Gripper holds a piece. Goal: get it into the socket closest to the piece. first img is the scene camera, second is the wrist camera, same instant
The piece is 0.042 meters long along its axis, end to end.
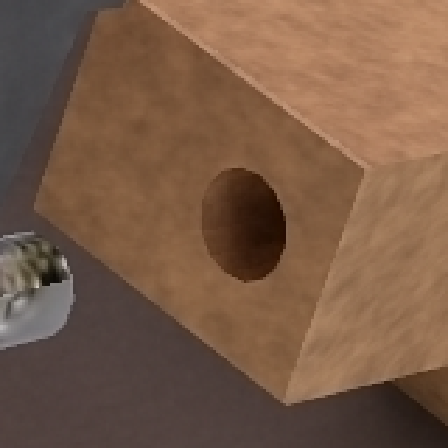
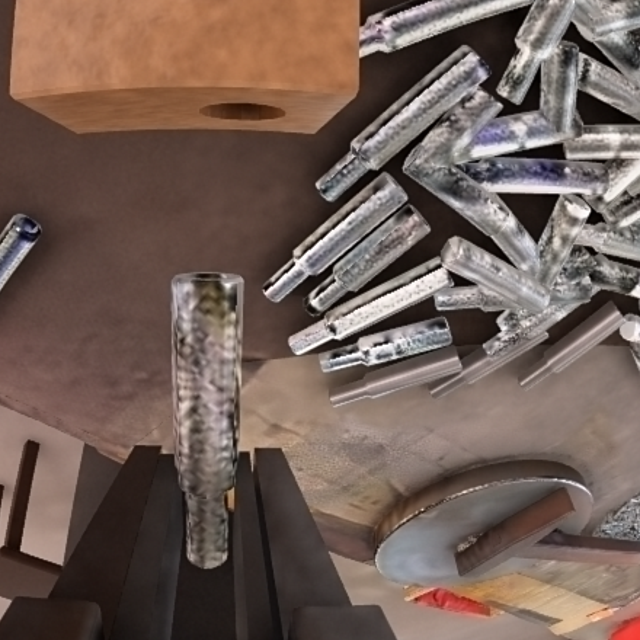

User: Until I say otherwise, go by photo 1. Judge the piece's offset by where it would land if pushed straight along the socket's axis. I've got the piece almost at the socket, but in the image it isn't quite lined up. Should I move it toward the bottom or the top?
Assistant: top
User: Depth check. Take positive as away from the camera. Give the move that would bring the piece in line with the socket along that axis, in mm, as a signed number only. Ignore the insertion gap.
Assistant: -6
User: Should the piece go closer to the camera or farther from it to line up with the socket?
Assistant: Closer
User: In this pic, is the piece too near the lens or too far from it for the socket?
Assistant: Too far
